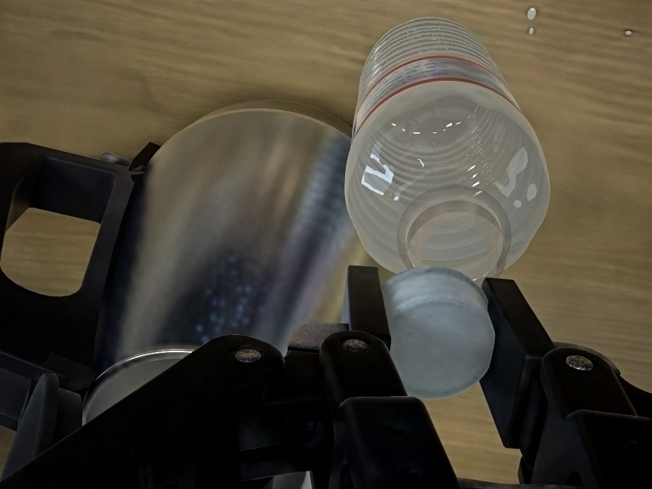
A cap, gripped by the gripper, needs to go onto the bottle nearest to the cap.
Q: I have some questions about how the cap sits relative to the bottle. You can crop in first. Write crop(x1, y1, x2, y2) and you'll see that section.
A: crop(310, 170, 570, 430)
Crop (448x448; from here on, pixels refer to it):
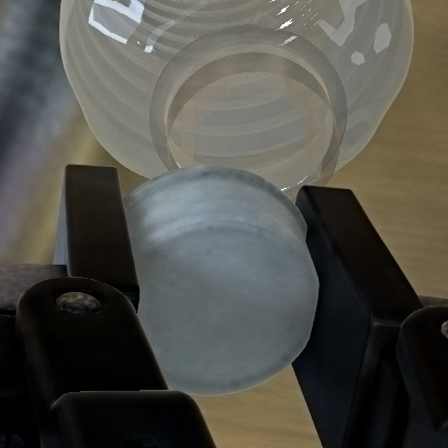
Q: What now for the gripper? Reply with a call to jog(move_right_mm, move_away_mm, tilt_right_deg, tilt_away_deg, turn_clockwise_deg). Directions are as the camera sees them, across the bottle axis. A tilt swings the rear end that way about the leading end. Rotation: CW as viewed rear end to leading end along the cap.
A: jog(8.9, -2.4, -5, 1, 0)
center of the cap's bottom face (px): (202, 261)
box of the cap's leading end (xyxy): [92, 164, 311, 352]
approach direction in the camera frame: [0.08, -0.44, 0.89]
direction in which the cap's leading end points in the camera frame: [-0.01, -0.42, 0.91]
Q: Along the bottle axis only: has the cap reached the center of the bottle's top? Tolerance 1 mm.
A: no
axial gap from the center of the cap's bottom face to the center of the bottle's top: 25.2 mm
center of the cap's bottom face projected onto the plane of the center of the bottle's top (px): (194, 172)
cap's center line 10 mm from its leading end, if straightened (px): (205, 304)
